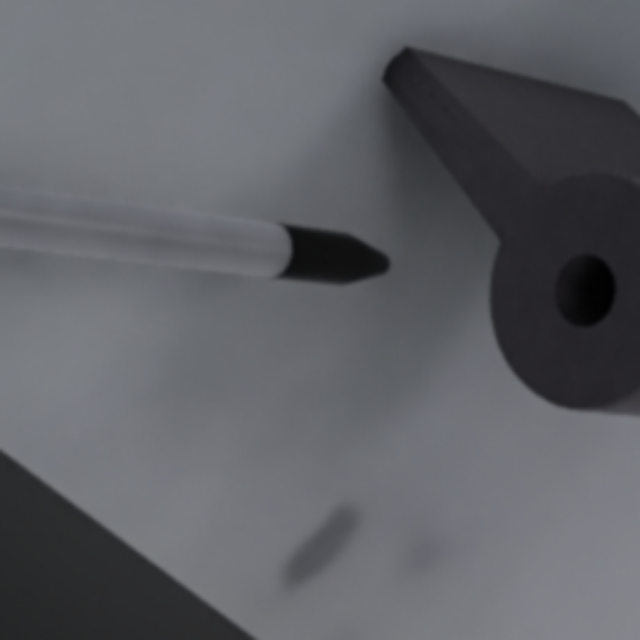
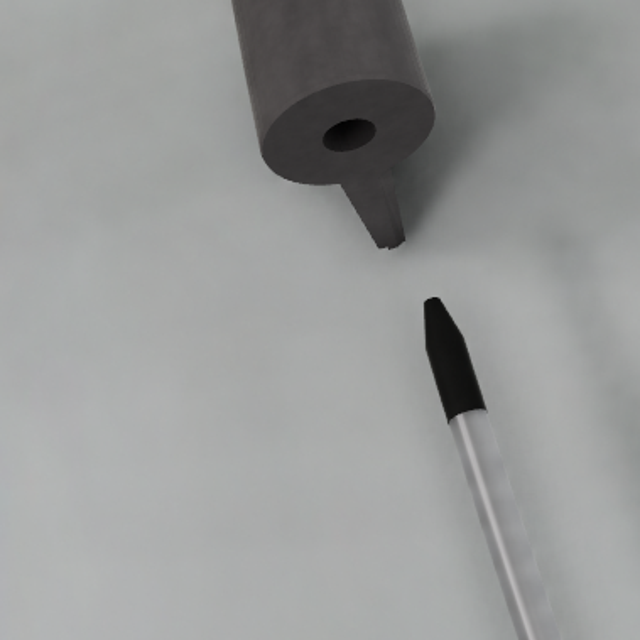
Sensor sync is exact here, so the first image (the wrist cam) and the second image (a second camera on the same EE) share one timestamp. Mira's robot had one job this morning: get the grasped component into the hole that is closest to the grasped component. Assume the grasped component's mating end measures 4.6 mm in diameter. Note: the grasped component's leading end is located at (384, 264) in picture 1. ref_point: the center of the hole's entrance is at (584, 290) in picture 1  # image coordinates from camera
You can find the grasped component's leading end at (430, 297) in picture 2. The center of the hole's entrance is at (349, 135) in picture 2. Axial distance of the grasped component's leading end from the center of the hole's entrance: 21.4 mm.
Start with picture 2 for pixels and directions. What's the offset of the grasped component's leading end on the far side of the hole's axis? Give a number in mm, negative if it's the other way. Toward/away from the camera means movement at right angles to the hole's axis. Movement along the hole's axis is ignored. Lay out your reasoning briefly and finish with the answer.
Picture 2: leading end at (430, 297), hole at (349, 135)
Picture 1: leading end at (384, 264), hole at (584, 290)
Let g be the gap along the axis, d the offset away from picture 2's camera, and s the offset to the right in picture 2
s ≈ 4.0 mm
In picture 2 it looks 20.3 mm out along the axis: 0.83 g + 0.55 d - 0.01 s = 20.3
In picture 1 it looks 0.3 mm across the axis (down is positive): -0.62 d + 0.79 s = 0.3
Solving: g = 21.4 mm, d = 4.6 mm
Answer: 4.6
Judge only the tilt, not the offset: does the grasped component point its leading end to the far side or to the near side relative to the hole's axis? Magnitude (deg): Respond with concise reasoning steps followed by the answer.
Leading end at (430, 297)
30 mm back along its center line: (509, 547)
If it were straight, that would be at (509, 548)
The difference has a component of 0.6 px to the near side
At about 1.26 px/mm, that's 0.6 / 1.26 = 0.5 mm
Its back end leans asin(0.5 / 30) = 1° that way, so its leading end points to the far side
Answer: Far side, 1 degree
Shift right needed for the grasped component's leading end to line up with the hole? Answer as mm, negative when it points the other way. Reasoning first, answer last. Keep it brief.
Leading end at (430, 297), hole at (349, 135)
Gap along the axis ≈ 21.4 mm
Pushed straight in, it lands at (386, 145)
Its miss has a component of 32.8 px right
Scale that way ≈ 8.23 px/mm
Offset = 32.8 / 8.23 = 4.0 mm
Answer: -4.0
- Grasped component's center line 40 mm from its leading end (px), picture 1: (51, 221)
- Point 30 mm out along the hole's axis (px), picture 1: (376, 259)
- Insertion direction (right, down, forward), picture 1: [0.66, 0.11, 0.74]
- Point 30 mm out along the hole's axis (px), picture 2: (412, 363)
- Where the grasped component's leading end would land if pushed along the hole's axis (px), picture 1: (530, 286)
